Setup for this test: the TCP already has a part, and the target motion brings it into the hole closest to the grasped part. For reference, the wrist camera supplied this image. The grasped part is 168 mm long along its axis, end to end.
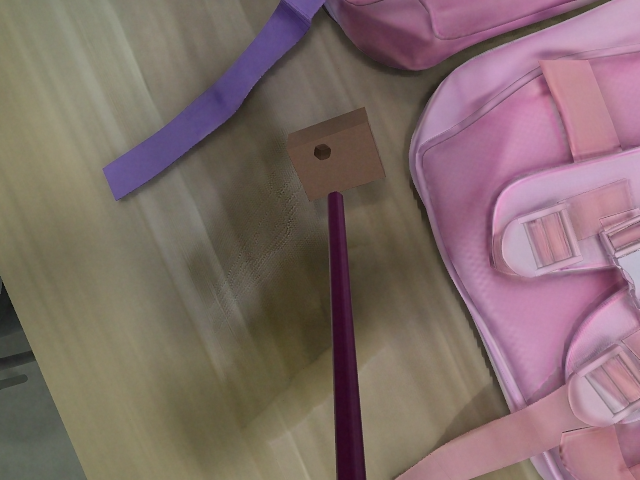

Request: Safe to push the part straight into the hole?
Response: No. Swing the part's rear end 4° toward the camera, pivoting on its leading end. Move the part 5.9 mm left and 3.3 mm toward the camera. Then push it straight in.
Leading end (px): [334, 197]
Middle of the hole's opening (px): [322, 152]
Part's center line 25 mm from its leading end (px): [336, 229]
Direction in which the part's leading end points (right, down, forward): [-0.01, -0.65, 0.76]
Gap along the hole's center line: 45.4 mm
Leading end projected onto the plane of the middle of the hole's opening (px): [332, 157]
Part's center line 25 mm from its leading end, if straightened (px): [336, 226]
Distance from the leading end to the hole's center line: 6.8 mm
